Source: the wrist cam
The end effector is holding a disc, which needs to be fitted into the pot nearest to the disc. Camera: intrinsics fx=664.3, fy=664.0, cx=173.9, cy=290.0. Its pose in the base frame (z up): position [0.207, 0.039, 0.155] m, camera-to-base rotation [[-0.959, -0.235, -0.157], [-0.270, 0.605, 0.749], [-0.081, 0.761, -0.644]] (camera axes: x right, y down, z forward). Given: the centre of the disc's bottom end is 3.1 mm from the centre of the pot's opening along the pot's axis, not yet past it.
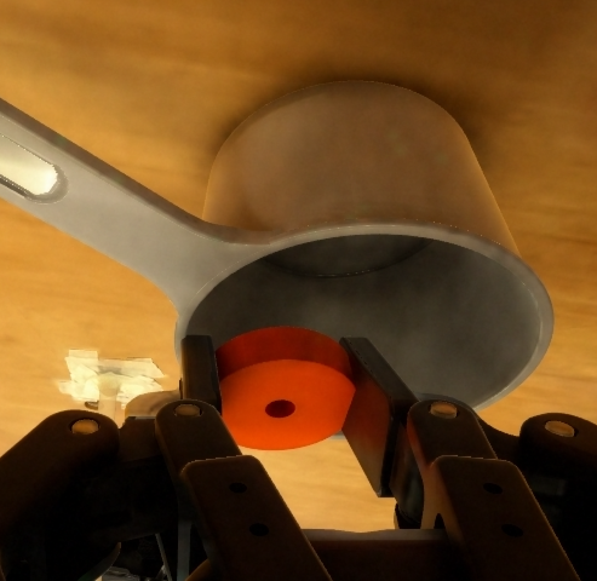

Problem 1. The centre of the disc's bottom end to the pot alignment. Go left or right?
Right
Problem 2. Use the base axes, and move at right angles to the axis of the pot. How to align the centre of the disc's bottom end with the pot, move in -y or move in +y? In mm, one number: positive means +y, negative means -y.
-11.5
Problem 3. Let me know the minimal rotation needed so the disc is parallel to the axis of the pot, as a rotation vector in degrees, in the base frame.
[-6, 3, 0]
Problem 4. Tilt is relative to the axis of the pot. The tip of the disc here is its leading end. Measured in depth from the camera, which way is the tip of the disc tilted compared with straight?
Away from the camera
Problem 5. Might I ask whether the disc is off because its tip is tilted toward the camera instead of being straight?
No
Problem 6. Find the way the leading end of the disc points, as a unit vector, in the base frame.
[0.05, 0.11, -0.99]
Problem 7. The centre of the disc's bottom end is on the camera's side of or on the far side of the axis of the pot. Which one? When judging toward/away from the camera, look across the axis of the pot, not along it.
Far side
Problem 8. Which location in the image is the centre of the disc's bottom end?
(275, 375)
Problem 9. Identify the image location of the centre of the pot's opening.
(353, 354)
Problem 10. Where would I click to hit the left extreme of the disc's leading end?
(202, 384)
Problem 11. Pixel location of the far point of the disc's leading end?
(281, 417)
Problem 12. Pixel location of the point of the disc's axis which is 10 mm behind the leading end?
(280, 409)
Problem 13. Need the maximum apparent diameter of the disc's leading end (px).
149 px
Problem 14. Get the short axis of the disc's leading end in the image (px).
91 px
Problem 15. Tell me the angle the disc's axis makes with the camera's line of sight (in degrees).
52 degrees
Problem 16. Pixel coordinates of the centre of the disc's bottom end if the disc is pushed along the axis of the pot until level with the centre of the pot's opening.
(275, 365)
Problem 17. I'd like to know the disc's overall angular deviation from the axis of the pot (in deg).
7 degrees
